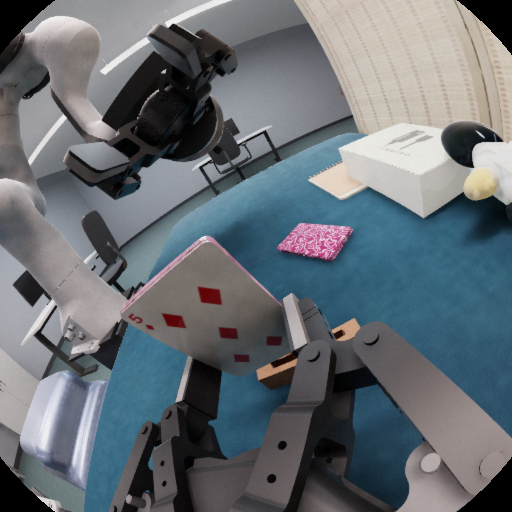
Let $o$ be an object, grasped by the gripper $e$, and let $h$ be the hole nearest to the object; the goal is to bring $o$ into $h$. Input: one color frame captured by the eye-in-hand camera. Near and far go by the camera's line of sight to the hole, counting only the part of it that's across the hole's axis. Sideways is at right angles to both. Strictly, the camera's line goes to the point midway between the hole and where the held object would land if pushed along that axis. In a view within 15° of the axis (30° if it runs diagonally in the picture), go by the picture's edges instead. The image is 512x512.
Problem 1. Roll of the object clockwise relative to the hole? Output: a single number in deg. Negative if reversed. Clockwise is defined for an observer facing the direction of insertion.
0

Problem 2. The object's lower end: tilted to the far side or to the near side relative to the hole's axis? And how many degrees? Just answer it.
2° to the far side

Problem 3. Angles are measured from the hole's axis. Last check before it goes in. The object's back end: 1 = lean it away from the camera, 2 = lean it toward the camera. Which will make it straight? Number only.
1

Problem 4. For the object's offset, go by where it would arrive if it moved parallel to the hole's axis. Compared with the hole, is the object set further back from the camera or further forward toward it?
Further forward

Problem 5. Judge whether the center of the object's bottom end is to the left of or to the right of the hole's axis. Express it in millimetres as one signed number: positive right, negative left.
-20.0

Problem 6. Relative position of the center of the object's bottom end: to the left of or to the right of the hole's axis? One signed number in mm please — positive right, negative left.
-20.0

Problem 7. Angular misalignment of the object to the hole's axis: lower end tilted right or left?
Right

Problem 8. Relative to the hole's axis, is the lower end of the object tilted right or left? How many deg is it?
10° right

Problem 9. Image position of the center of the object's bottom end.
[274, 357]

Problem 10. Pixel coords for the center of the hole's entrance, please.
[307, 350]

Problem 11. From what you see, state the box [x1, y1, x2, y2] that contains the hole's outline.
[270, 329, 346, 368]

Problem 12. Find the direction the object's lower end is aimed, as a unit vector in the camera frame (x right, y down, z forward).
[0.57, 0.61, 0.55]

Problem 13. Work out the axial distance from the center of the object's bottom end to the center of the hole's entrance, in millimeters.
25.2

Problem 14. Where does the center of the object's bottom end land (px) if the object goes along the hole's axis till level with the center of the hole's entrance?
[289, 372]

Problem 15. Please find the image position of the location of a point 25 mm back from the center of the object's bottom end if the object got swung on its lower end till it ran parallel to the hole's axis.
[255, 337]

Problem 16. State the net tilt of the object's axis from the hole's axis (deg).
10
